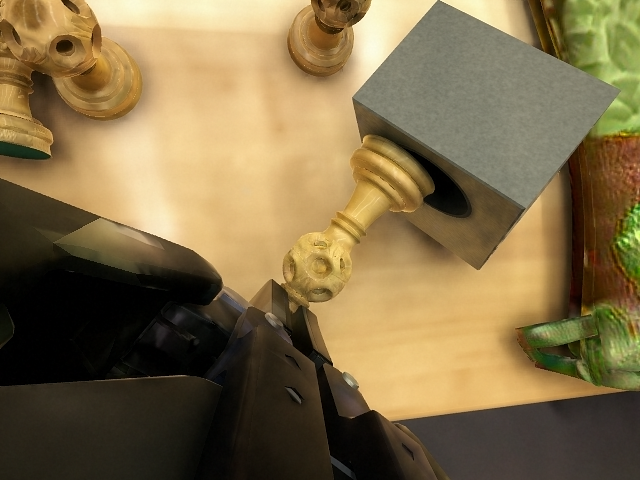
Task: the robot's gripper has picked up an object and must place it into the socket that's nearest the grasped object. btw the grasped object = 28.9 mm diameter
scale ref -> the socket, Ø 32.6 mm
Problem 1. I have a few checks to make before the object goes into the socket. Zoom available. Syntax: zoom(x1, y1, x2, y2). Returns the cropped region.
zoom(230, 80, 510, 360)
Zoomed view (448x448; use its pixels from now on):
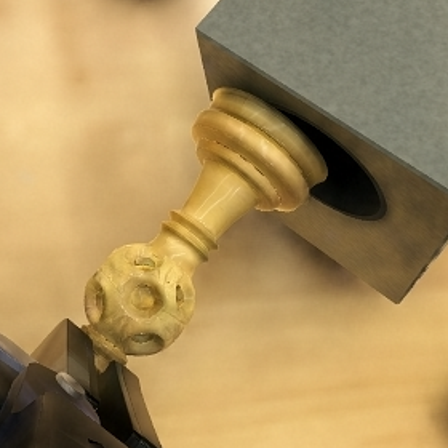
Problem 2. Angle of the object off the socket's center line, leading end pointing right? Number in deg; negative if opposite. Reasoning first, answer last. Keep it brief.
Leading end at (268, 136)
50 mm back along its center line: (114, 327)
If it were straight, that would be at (109, 323)
The difference has a component of 6.3 px right
At about 5.03 px/mm, that's 6.3 / 5.03 = 1.3 mm
Its tail end leans asin(1.3 / 50) = 1° that way, so its leading end points left
Answer: -1
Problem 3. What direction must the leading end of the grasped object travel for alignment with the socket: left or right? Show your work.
Leading end at (268, 136), socket at (311, 163)
Gap along the axis ≈ 0.9 mm
Pushed straight in, it lands at (271, 133)
Its miss has a component of 49.5 px left
Scale that way ≈ 4.91 px/mm
Offset = 49.5 / 4.91 = 10.1 mm
Answer: right
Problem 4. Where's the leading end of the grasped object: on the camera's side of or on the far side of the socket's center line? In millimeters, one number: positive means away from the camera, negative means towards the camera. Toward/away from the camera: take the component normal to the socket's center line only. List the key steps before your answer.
Leading end at (268, 136), socket at (311, 163)
Gap along the axis ≈ 0.9 mm
Pushed straight in, it lands at (271, 133)
Its miss has a component of 2.2 px away from the camera
Scale that way ≈ 1.68 px/mm
Offset = 2.2 / 1.68 = 1.3 mm
Answer: 1.3
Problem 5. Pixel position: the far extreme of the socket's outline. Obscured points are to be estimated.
(293, 180)
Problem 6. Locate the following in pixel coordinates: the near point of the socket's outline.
(334, 141)
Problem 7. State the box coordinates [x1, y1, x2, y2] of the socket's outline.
[247, 106, 380, 216]
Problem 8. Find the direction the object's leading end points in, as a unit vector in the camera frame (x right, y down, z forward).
[0.63, -0.77, 0.10]
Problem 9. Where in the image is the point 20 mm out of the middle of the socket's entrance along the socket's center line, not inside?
(248, 237)
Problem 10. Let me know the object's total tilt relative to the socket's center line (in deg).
2 deg
